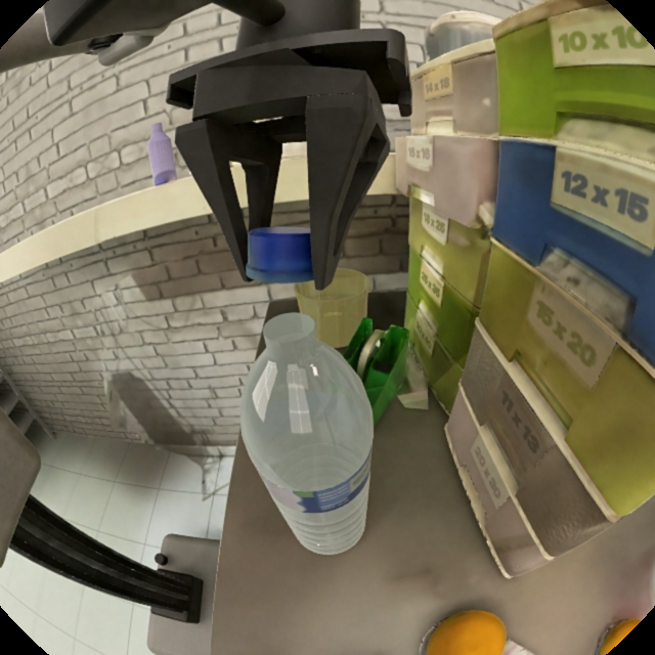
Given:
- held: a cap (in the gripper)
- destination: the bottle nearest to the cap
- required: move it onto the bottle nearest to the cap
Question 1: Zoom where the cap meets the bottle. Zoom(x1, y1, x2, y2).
zoom(160, 170, 350, 360)
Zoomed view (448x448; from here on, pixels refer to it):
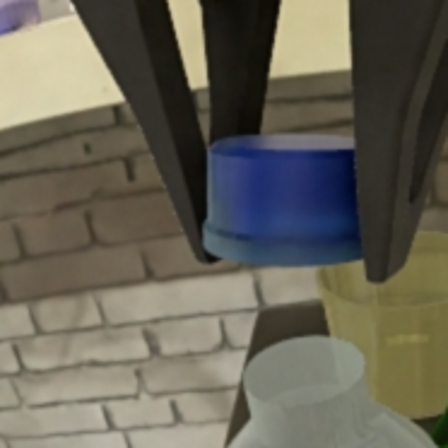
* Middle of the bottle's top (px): (303, 368)
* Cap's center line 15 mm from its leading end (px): (294, 166)
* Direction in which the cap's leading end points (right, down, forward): [-0.06, 0.91, 0.41]
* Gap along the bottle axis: 26.5 mm
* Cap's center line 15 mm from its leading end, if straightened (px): (282, 170)
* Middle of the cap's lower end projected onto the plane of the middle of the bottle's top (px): (311, 354)
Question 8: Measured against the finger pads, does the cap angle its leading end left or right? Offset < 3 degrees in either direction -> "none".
none
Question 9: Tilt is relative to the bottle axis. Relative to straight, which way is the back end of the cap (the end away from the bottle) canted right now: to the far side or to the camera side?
Far side
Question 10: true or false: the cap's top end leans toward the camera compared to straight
false
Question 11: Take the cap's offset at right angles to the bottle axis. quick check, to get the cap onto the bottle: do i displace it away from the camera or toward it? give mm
toward the camera, 4.9 mm
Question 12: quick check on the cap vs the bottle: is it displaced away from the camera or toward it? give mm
away from the camera, 4.9 mm
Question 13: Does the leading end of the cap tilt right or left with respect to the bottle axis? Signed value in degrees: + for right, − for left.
-9.2
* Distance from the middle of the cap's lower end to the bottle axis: 5.4 mm
